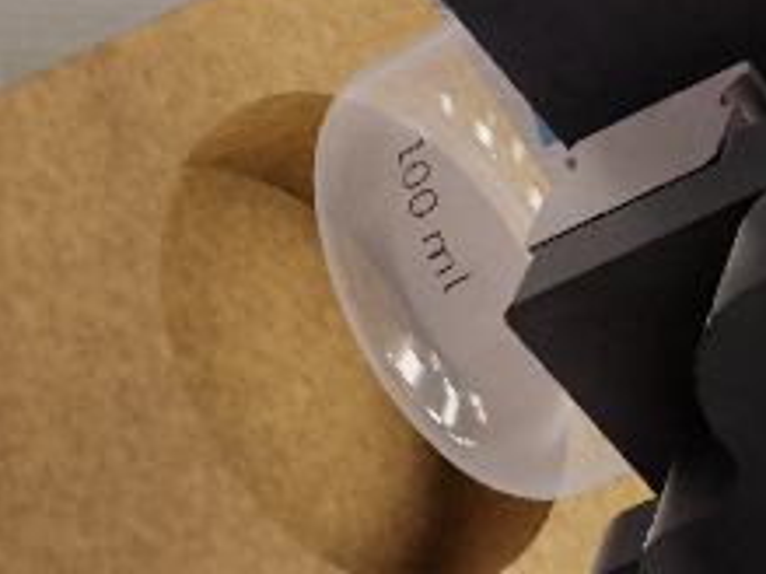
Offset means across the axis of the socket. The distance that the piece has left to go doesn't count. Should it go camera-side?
No.
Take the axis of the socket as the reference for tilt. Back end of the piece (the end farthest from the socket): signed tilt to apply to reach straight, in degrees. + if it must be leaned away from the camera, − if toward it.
-8°
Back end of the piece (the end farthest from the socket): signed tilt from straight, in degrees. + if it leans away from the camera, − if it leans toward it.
8°
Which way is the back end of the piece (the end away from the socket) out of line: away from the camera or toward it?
Away from the camera
